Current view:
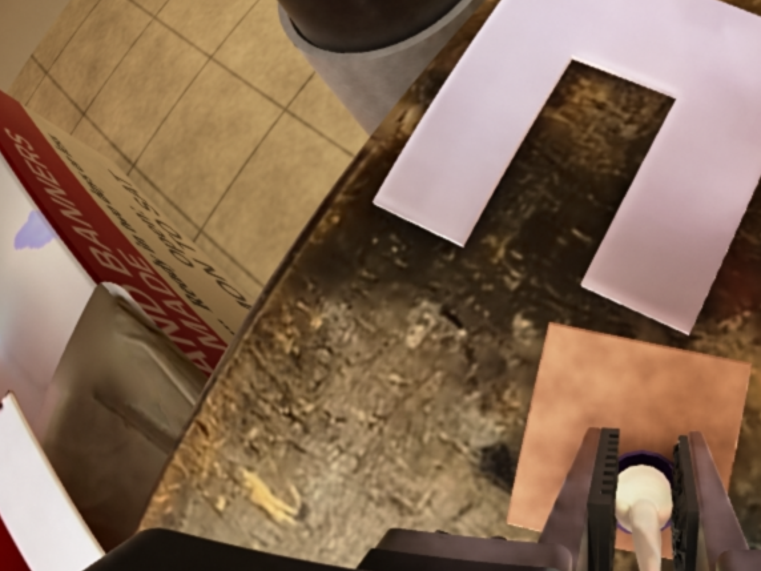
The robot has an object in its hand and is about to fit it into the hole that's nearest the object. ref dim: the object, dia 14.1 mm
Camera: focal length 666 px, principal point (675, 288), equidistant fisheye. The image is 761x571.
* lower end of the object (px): (641, 494)
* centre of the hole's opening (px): (642, 493)
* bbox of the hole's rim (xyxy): [602, 454, 681, 531]
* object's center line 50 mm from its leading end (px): (646, 544)
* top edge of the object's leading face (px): (641, 464)
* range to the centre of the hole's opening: 16.3 cm
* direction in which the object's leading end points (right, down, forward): [-0.07, 0.14, 0.99]
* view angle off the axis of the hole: 4.8°
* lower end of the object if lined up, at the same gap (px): (642, 494)
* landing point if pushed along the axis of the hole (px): (641, 493)

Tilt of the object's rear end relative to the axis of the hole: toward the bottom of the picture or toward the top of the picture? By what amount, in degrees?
down, 4.6°

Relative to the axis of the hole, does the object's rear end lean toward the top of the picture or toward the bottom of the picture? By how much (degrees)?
down, 4.6°

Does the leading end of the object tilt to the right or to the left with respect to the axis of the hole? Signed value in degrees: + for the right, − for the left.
-1.3

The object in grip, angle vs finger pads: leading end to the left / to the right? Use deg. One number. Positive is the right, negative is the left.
-0.9
